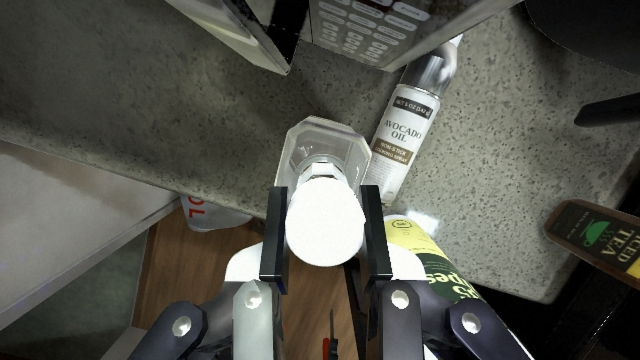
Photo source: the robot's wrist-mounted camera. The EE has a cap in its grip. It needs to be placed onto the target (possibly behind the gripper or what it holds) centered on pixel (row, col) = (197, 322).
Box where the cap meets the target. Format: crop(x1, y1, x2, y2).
crop(260, 150, 370, 260)
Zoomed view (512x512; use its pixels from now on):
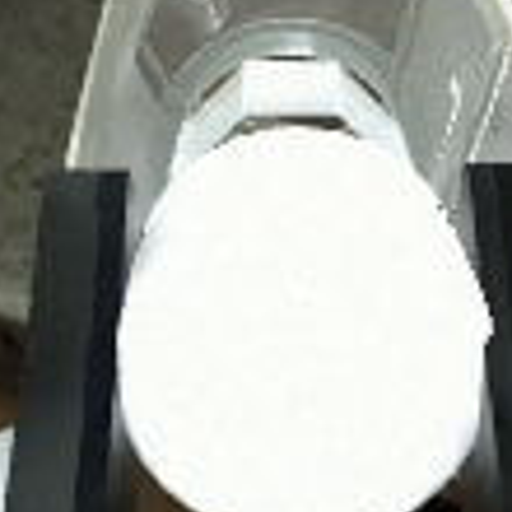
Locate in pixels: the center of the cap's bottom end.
(296, 288)
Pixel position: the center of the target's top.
(292, 218)
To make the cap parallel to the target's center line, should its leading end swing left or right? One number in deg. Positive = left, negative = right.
-1
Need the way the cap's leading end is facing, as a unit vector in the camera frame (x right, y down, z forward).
[-0.01, -0.22, 0.98]
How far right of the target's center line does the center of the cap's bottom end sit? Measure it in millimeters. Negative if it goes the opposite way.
0.2
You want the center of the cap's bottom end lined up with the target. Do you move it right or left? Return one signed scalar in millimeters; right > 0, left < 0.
-0.2
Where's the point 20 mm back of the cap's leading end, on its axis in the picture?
(303, 374)
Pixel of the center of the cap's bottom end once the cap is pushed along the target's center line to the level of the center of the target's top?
(295, 256)
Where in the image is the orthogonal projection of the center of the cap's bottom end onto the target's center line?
(293, 248)
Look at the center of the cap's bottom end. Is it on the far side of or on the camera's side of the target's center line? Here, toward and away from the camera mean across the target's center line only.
far side
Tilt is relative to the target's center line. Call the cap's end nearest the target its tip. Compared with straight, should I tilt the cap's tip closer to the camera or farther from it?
Closer to the camera.
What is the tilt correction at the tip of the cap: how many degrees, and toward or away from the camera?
2° toward the camera
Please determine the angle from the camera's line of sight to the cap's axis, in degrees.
20°
